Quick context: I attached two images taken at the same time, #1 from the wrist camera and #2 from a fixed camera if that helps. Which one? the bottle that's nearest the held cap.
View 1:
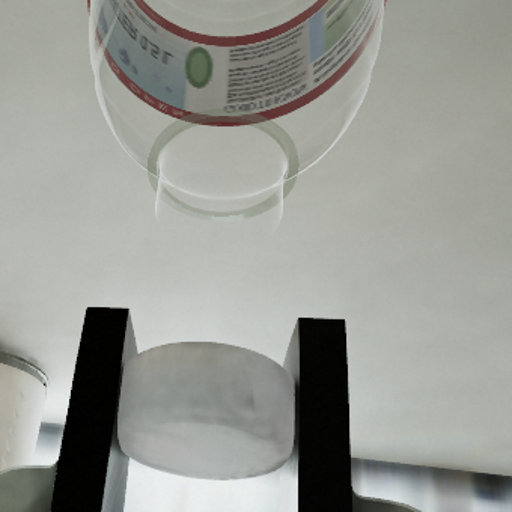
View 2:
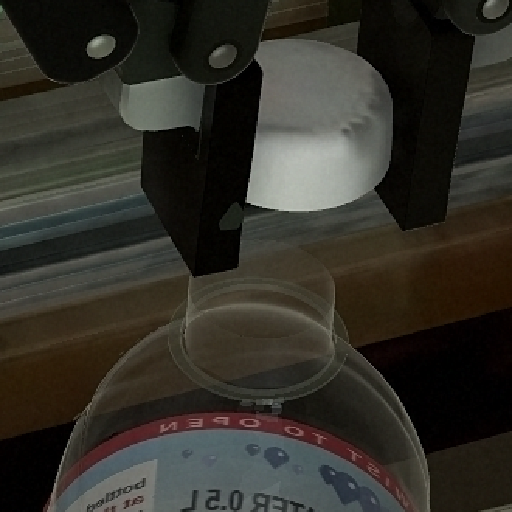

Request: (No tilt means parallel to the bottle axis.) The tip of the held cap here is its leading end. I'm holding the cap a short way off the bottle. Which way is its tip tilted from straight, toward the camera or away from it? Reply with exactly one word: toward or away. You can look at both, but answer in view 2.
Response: toward
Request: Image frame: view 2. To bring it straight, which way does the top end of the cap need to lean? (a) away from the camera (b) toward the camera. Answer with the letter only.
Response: b
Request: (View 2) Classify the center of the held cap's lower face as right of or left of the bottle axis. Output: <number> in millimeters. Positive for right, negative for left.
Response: 3
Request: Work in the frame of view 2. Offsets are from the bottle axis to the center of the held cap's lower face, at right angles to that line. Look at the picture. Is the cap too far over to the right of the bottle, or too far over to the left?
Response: right
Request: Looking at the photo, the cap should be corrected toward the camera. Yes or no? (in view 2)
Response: No
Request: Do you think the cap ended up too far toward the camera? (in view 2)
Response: Yes
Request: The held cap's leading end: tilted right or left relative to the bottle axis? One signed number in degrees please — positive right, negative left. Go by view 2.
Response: 1
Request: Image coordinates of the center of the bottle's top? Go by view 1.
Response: (216, 214)
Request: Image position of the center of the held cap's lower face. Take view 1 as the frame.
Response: (205, 386)
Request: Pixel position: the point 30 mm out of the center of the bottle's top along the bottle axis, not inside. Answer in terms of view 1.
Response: (203, 364)
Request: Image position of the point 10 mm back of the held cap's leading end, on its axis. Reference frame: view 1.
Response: (201, 443)
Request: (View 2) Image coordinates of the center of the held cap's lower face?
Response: (292, 153)
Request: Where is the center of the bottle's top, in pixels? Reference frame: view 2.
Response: (261, 288)
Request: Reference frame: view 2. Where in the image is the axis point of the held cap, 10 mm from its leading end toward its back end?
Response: (296, 98)
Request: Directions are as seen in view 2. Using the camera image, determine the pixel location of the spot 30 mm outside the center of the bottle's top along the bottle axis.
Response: (273, 136)
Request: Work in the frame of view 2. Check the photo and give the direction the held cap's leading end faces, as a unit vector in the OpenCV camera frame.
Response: [-0.03, 0.79, 0.61]
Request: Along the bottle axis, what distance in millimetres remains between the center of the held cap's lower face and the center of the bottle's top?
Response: 31 mm
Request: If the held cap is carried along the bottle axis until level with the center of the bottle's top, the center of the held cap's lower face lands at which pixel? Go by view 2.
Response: (279, 311)
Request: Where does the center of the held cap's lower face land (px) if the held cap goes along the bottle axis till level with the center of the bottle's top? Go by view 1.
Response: (218, 235)
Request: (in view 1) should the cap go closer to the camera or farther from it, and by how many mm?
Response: closer to the camera, 6 mm
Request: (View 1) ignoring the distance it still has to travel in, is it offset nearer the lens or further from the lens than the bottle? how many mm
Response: further from the lens, 6 mm
